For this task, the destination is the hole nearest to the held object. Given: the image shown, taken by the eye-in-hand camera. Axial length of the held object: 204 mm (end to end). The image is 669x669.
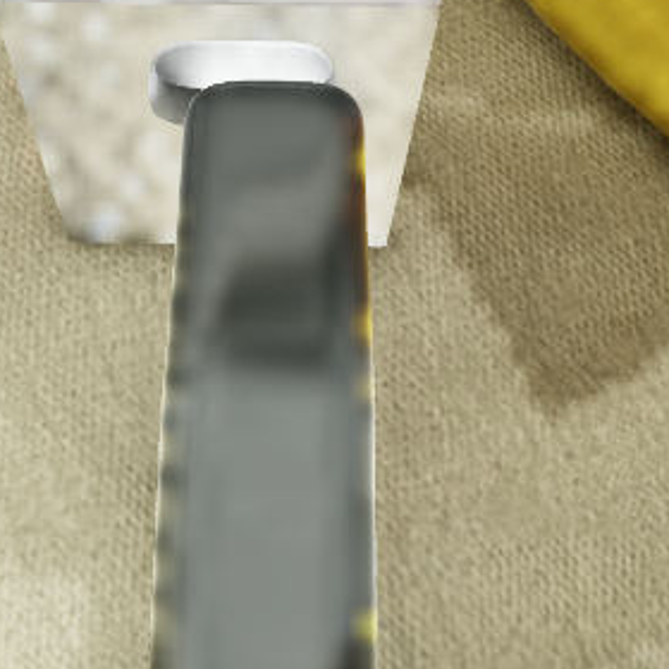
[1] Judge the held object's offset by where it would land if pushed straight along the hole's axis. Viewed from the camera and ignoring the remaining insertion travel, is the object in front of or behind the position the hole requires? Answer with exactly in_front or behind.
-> behind
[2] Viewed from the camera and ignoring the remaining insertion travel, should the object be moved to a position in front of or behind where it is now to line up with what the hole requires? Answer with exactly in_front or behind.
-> in_front
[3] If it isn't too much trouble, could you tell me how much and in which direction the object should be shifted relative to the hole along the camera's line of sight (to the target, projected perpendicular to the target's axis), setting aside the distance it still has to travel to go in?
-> 2.0 mm toward the camera
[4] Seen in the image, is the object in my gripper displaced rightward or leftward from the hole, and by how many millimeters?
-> Rightward, 7.9 mm
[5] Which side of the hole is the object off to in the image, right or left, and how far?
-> Right, 7.9 mm
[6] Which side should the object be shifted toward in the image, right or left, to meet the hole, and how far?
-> Left, 7.9 mm
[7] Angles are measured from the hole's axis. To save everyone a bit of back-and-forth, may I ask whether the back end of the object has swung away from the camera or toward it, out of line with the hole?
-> Away
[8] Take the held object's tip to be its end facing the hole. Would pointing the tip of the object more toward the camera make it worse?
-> Yes
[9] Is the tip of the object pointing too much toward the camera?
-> Yes
